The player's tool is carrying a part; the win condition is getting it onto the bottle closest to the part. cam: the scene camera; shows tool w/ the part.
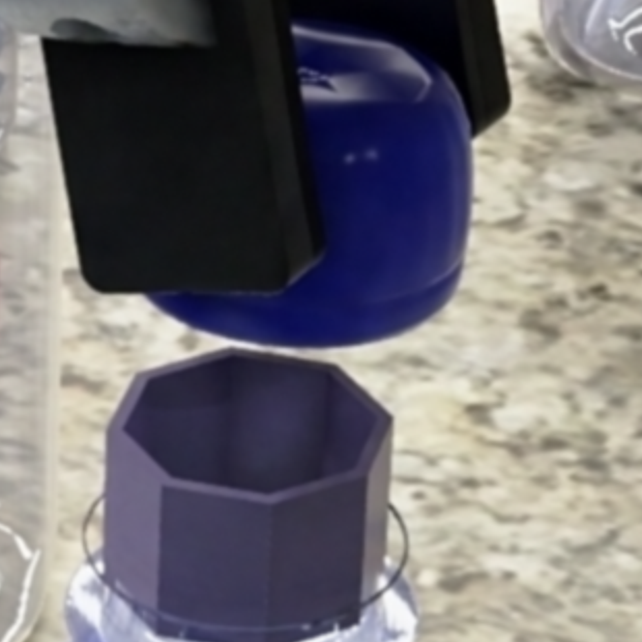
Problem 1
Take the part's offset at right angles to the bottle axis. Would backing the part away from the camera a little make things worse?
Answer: Yes
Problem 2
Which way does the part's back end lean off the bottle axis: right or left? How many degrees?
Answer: Right, 1°
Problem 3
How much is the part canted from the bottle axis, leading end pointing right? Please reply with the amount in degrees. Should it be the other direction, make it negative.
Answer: -1
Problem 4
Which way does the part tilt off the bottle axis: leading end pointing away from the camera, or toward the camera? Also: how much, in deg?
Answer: Toward, 6°
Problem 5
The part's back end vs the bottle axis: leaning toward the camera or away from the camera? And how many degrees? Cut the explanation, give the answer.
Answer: Away, 6°
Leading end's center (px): x=290, y=277
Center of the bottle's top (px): x=250, y=423
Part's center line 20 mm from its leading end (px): x=305, y=77
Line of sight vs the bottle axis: 57°
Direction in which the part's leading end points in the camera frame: [-0.06, 0.87, 0.50]
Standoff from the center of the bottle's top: 11.8 mm
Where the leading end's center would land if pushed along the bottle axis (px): x=285, y=386
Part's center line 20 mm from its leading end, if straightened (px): x=299, y=86
